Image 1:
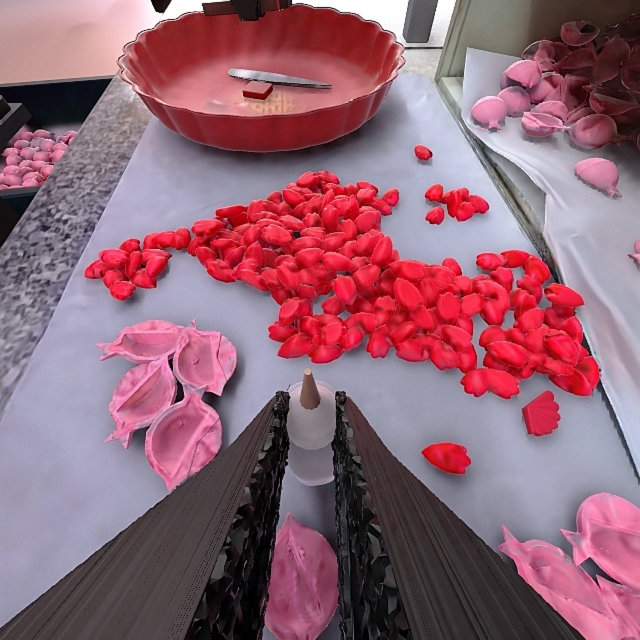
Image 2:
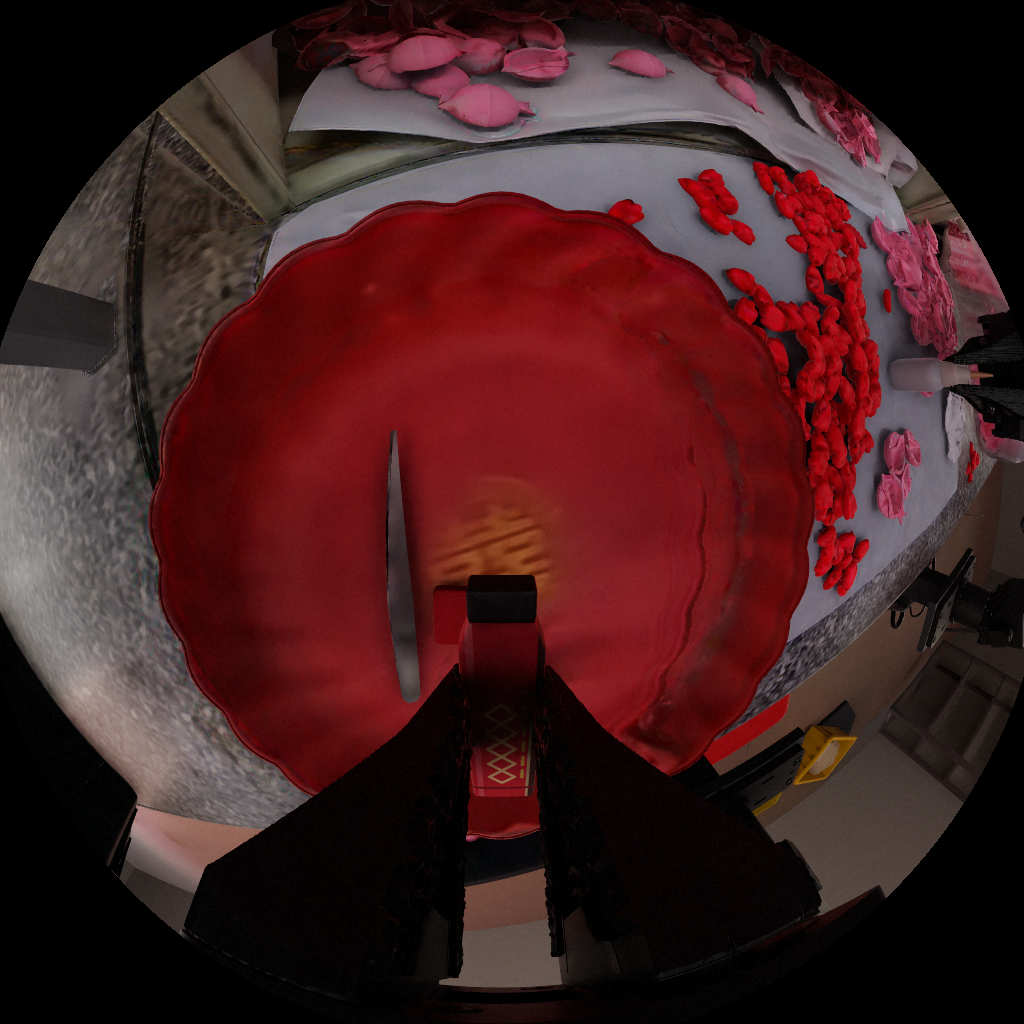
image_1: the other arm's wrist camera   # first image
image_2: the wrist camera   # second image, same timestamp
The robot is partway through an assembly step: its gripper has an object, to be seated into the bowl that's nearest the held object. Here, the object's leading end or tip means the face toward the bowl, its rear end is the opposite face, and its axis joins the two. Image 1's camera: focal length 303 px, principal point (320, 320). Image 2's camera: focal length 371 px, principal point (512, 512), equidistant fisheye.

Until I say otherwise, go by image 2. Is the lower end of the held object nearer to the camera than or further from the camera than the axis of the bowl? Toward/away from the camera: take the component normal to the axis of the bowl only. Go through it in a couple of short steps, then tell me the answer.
Image 2: leading end at (502, 701), bowl at (505, 620)
Image 1: leading end at (248, 12), bowl at (265, 47)
Let g be the gap along the axis, d the offset away from image 2's camera, and s the offset to the right in image 2
s ≈ -5.0 mm
In image 2 it looks 20.7 mm out along the axis: 0.48 g + 0.88 d + 0.04 s = 20.7
In image 1 it looks 22.9 mm out along the axis: 0.96 g + 0.07 d - 0.28 s = 22.9
Solving: g = 21.5 mm, d = 12.0 mm
Answer: further
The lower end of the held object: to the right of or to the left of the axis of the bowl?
left
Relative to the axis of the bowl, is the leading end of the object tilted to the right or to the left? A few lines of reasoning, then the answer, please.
Leading end at (502, 701)
10 mm back along its center line: (502, 730)
If it were straight, that would be at (506, 727)
The difference has a component of 4.8 px to the left
At about 4.25 px/mm, that's 4.8 / 4.25 = 1.1 mm
Its rear end leans asin(1.1 / 10) = 6° that way, so its leading end points to the right
Answer: right
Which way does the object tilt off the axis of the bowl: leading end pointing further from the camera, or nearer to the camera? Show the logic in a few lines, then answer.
If it were straight, the object would be seen about 41° from end-on
It's seen about 47° from end-on
Its rear end leans 47 - 41 = 6° further from the camera, so its leading end points nearer to the camera
Answer: nearer
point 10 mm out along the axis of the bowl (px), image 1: (263, 32)
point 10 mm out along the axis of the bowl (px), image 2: (509, 637)
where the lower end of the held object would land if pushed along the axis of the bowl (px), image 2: (495, 656)
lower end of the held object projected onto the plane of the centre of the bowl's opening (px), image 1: (253, 44)
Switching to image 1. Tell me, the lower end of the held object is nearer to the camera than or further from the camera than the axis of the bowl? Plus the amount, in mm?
further, 7.8 mm
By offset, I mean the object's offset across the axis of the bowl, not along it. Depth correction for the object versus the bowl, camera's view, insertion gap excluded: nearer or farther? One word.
nearer
